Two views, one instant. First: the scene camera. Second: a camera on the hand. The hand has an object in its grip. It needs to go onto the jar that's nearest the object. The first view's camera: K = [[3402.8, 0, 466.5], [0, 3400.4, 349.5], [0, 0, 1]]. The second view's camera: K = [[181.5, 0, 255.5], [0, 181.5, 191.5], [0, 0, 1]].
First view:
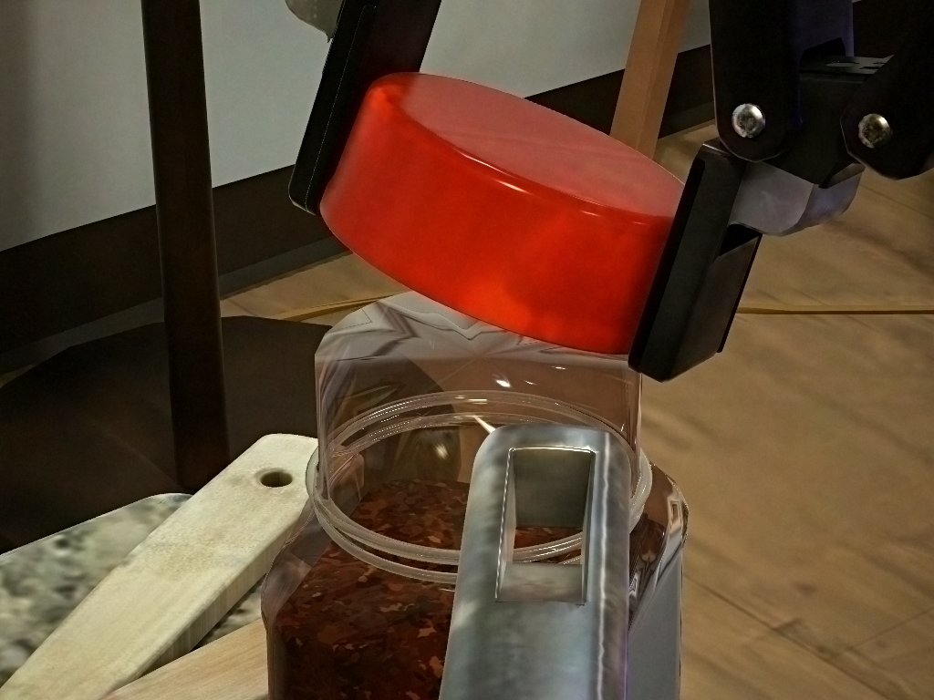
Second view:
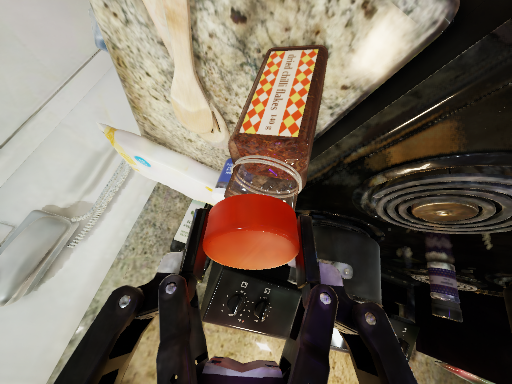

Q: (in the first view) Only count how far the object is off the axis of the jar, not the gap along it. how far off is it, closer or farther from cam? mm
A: farther, 4.3 mm
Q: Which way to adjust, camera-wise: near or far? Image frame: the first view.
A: Near.
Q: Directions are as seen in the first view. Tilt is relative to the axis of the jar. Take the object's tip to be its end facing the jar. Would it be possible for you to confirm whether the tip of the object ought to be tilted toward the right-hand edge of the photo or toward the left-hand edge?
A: It ought to be tilted toward the right-hand edge.
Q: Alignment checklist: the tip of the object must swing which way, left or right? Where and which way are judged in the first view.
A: right
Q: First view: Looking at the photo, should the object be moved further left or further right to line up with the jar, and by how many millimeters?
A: Further left, 1.8 mm
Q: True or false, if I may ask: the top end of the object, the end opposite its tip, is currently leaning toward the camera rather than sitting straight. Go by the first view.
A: False
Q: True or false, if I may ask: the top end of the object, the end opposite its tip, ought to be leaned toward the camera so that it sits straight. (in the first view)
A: True
